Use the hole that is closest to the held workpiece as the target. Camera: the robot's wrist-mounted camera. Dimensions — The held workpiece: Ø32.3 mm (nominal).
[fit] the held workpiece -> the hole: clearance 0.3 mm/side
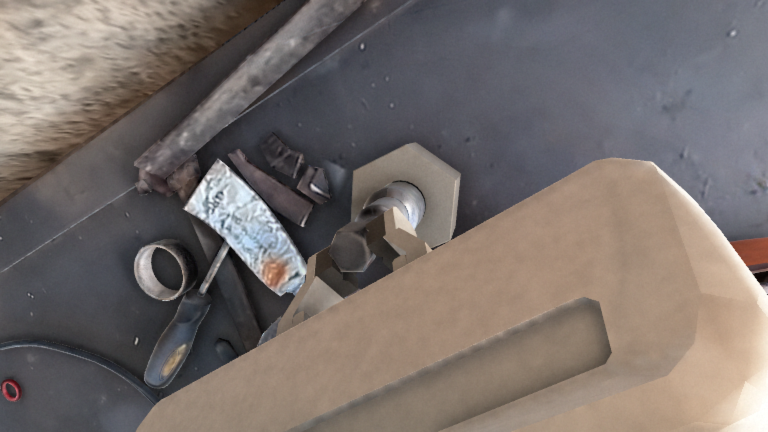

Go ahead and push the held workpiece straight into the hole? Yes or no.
Yes. It's lined up and straight, so push it straight in.
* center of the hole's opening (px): (401, 205)
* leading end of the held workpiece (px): (400, 206)
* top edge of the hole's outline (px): (401, 180)
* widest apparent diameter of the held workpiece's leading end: 50 px
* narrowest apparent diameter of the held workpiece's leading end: 48 px
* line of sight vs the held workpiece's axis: 15°
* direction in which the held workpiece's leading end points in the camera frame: [0.22, -0.19, 0.96]
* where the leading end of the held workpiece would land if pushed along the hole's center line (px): (401, 205)
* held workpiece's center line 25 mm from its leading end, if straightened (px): (392, 213)
